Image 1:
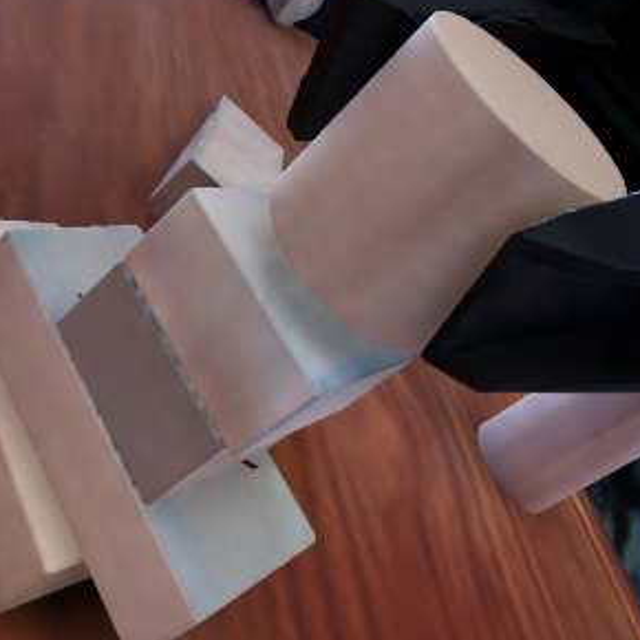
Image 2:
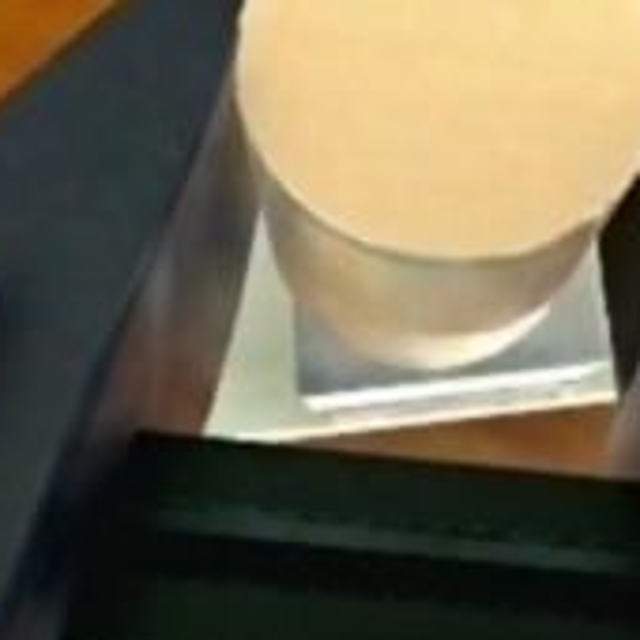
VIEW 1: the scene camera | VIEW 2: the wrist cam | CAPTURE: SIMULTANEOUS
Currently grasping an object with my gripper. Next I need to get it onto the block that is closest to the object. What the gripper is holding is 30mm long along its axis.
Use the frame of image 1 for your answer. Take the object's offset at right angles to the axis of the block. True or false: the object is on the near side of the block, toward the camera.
True
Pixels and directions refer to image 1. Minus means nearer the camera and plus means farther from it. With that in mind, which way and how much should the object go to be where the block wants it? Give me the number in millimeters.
+0.7 mm
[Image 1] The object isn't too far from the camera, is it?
No, it isn't.
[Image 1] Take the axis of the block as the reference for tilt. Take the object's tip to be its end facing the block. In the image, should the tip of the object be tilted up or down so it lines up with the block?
up
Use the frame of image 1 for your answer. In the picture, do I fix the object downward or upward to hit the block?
Fix it upward in the picture.
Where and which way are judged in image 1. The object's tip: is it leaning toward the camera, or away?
away
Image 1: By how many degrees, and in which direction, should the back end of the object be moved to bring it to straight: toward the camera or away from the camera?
5°, away from the camera
